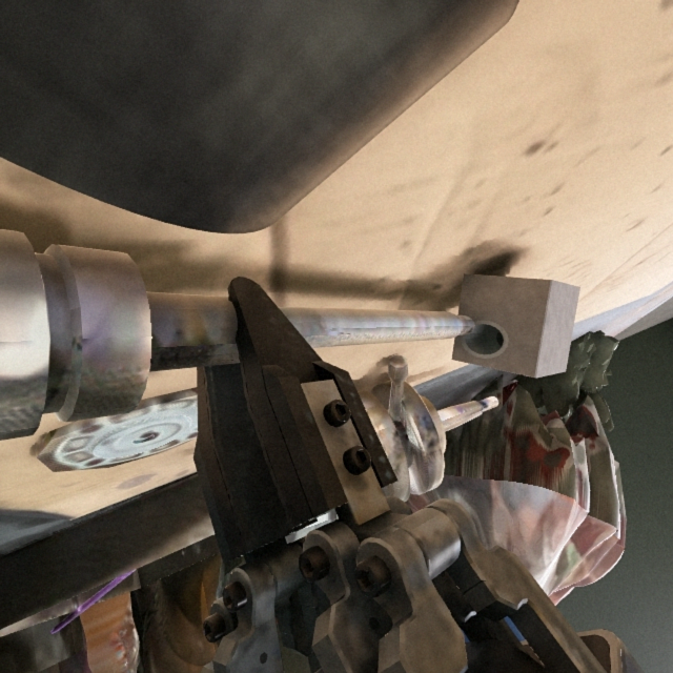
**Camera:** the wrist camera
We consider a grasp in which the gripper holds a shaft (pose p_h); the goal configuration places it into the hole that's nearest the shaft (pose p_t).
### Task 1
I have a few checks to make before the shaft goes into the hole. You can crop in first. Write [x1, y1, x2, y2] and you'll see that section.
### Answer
[370, 240, 530, 400]
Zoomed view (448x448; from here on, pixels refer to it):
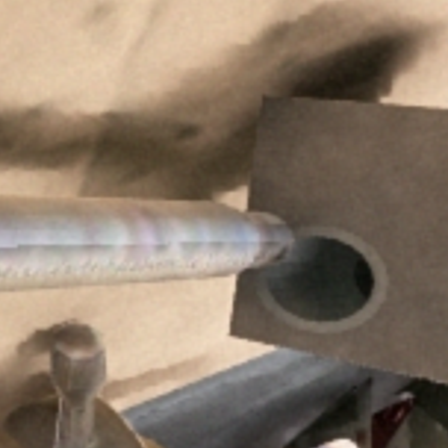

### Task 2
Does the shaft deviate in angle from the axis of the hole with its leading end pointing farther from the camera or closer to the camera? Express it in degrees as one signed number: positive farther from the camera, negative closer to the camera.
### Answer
+1

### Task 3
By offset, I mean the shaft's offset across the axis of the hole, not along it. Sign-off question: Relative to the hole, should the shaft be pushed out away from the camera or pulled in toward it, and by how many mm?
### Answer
In toward the camera, 8.8 mm

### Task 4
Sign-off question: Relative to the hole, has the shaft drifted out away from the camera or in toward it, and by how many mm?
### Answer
Out away from the camera, 8.8 mm
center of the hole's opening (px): (318, 279)
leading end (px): (257, 239)
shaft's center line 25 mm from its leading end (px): (180, 241)
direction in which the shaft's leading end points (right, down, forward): [0.68, -0.03, 0.74]
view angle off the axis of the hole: 25 deg
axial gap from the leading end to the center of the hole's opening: 3.6 mm
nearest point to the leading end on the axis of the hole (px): (308, 279)
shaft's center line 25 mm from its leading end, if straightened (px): (178, 237)
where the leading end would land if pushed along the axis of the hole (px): (268, 239)
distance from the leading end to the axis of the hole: 11.0 mm
